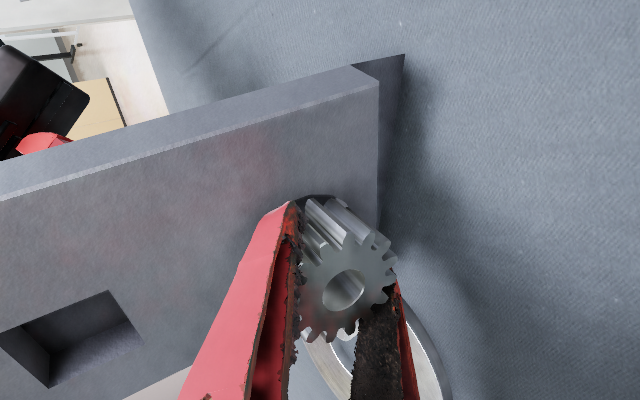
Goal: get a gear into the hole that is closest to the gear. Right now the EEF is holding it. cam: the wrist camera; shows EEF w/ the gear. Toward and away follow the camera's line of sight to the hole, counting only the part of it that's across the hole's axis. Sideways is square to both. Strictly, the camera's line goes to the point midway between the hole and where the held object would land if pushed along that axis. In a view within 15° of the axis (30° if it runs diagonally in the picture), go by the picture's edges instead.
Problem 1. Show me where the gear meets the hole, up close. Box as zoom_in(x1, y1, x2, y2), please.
zoom_in(210, 140, 400, 330)
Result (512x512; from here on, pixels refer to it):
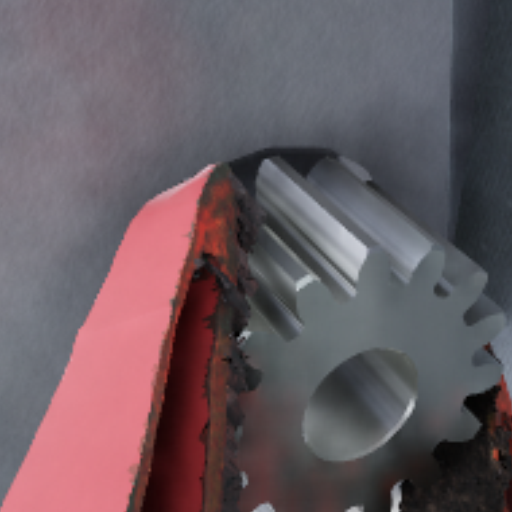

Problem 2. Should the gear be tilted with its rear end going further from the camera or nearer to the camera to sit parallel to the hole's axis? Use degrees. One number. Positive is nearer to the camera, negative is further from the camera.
-8
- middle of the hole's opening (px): (253,277)
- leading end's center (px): (266,296)
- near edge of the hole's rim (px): (186,184)
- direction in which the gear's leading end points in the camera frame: [-0.46, -0.40, 0.79]
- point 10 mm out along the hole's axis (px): (286,324)
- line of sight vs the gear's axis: 42°
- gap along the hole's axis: 4.0 mm
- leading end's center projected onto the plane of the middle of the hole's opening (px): (253,278)
